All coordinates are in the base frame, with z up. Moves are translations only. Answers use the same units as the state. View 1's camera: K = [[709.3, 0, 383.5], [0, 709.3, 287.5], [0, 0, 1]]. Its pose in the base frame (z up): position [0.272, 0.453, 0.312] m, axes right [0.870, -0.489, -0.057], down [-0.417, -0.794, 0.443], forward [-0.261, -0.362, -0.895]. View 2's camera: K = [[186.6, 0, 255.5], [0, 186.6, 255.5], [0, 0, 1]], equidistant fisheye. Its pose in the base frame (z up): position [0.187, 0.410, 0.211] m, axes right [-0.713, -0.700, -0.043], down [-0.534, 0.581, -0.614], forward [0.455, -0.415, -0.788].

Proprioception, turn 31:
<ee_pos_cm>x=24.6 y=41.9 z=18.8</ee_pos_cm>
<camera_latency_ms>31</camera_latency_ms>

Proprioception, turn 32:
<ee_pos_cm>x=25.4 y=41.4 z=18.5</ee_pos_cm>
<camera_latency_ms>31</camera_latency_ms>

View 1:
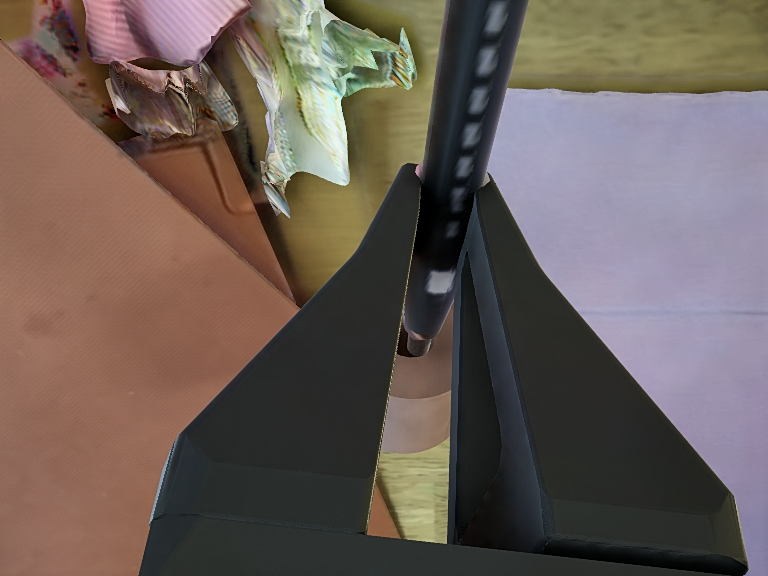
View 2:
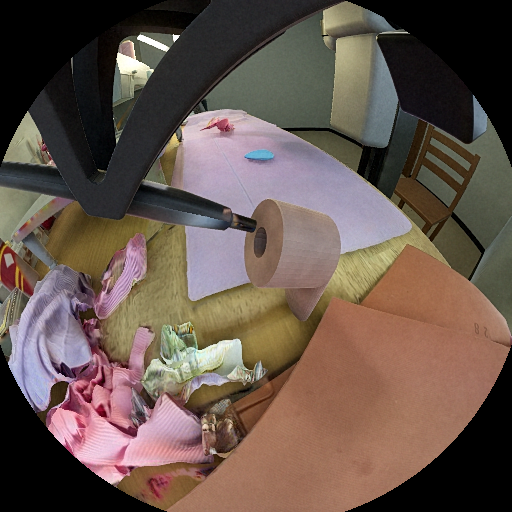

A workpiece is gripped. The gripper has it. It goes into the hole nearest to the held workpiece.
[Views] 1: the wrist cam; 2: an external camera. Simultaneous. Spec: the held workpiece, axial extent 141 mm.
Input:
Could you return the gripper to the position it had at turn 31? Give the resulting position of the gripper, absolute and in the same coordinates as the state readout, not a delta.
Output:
x=24.6 y=41.9 z=18.8

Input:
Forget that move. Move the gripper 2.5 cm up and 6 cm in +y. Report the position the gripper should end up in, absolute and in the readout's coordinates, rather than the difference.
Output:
x=25.4 y=47.4 z=21.0

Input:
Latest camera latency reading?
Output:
31 ms

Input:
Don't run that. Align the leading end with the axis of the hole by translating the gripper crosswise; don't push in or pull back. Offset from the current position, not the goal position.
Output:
x=0.0 y=0.3 z=-0.6
